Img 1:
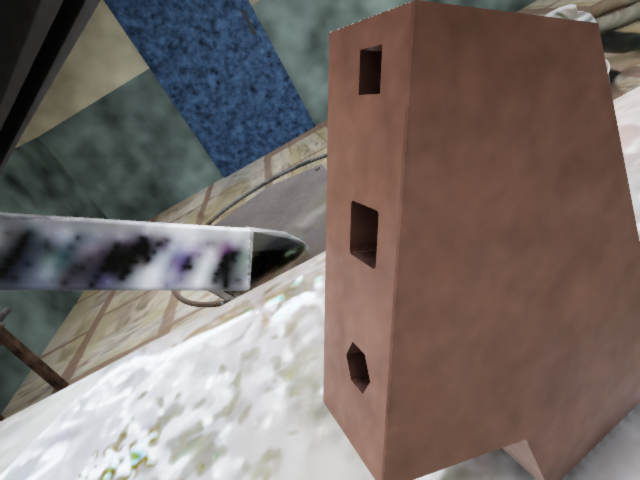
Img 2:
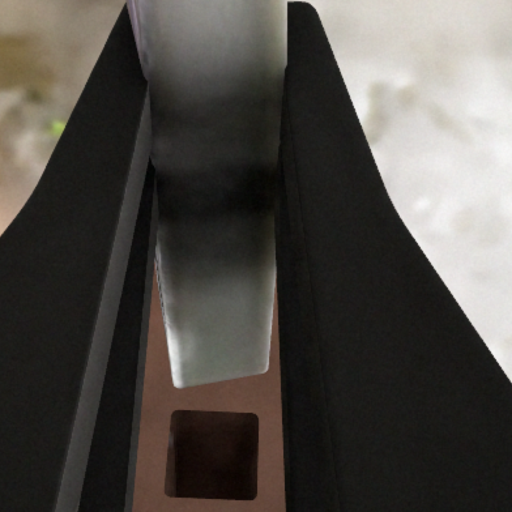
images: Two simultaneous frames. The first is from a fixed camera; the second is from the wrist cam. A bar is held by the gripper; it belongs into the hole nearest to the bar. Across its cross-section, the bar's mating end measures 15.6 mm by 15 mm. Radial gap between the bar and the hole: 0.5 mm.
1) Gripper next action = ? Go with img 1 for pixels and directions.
Swing the bar's tail end 8° down in the image and 3° away from the camera, pivoting on its leading end. Roll it 13° clockwise, as seen from its tail end. Shift the bar 2.9 mm up in the image and 0.9 mm towards the camera. Then slide it straight in.
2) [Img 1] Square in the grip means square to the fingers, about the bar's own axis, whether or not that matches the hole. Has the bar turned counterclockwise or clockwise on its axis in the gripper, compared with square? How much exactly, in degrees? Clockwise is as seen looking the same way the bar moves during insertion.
Counterclockwise, 12°
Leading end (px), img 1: [245, 257]
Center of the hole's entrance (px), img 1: [363, 233]
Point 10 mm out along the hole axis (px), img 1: [331, 237]
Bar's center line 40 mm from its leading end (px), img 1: [66, 252]
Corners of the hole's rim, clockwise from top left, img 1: [351, 200], [378, 211], [375, 270], [349, 253]
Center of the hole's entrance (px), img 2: [212, 454]
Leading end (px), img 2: [213, 337]
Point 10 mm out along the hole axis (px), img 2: [212, 427]
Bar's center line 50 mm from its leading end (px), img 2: [207, 177]
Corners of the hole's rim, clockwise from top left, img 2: [170, 409], [259, 413], [256, 501], [163, 496]
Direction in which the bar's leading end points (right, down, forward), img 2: [0.00, 0.53, 0.85]
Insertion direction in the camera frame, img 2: [-0.01, 0.65, 0.76]
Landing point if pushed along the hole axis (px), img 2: [213, 438]
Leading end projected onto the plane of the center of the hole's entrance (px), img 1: [362, 244]
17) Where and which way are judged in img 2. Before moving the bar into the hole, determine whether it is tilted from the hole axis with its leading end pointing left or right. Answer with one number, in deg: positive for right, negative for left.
1
